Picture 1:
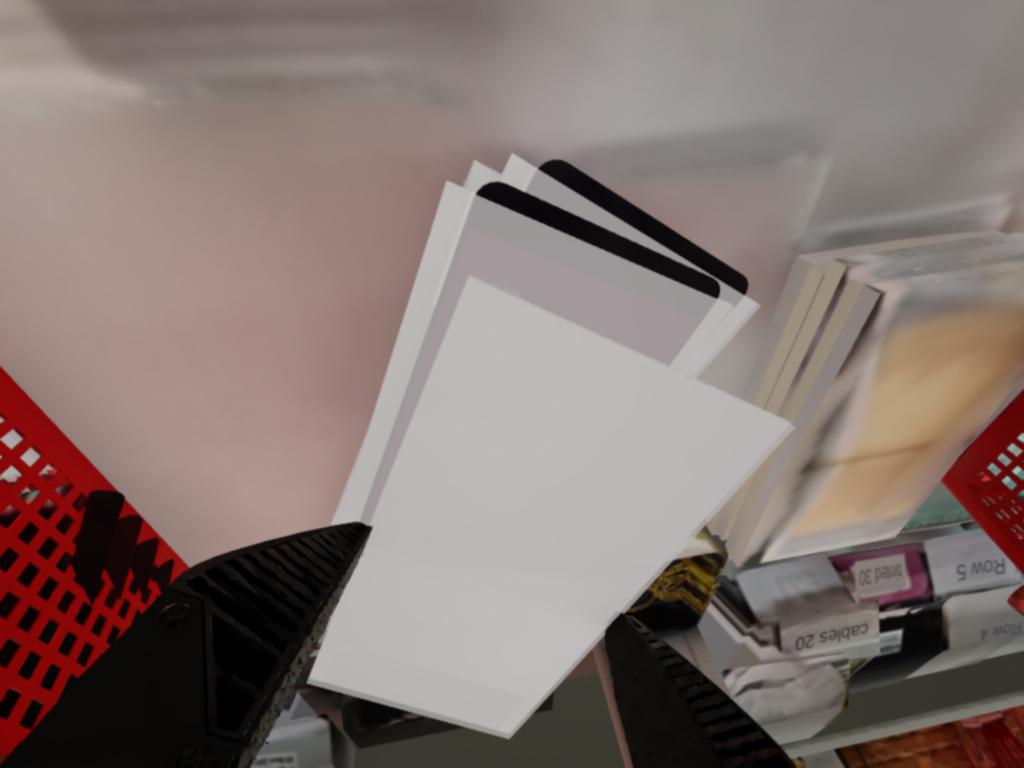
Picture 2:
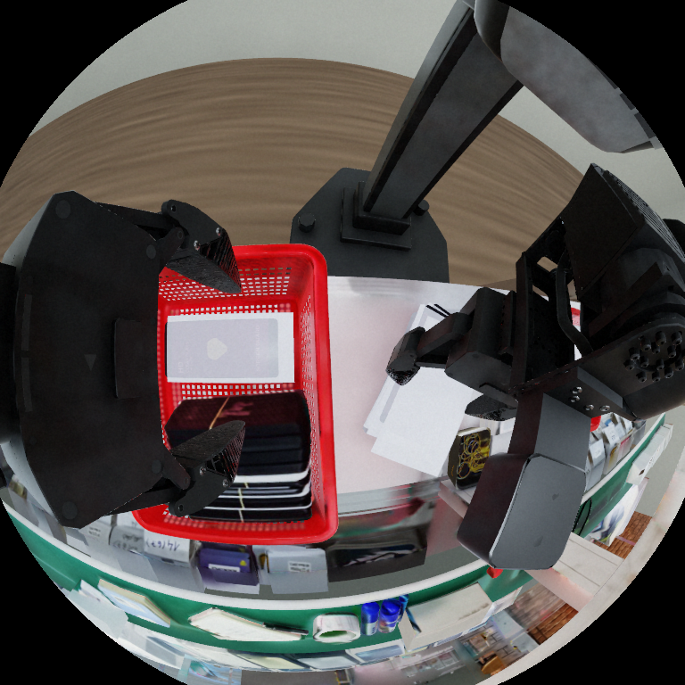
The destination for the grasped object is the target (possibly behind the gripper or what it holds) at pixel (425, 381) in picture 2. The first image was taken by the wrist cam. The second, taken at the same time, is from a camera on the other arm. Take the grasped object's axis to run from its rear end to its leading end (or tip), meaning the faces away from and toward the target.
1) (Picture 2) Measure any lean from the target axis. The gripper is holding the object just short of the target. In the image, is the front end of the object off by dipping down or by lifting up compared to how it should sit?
down
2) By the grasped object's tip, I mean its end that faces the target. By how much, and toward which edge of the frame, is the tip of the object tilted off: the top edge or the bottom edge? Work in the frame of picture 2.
6° toward the bottom edge
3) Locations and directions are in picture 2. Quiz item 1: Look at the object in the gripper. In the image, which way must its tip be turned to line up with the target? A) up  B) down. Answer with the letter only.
A
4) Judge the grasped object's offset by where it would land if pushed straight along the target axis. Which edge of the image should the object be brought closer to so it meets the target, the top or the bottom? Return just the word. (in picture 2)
top
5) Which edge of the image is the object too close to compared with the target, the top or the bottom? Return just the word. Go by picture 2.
bottom
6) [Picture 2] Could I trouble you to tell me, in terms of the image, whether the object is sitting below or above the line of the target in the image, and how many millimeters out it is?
Below, 15 mm
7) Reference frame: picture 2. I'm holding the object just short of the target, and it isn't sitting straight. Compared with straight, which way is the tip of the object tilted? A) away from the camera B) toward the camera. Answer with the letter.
A
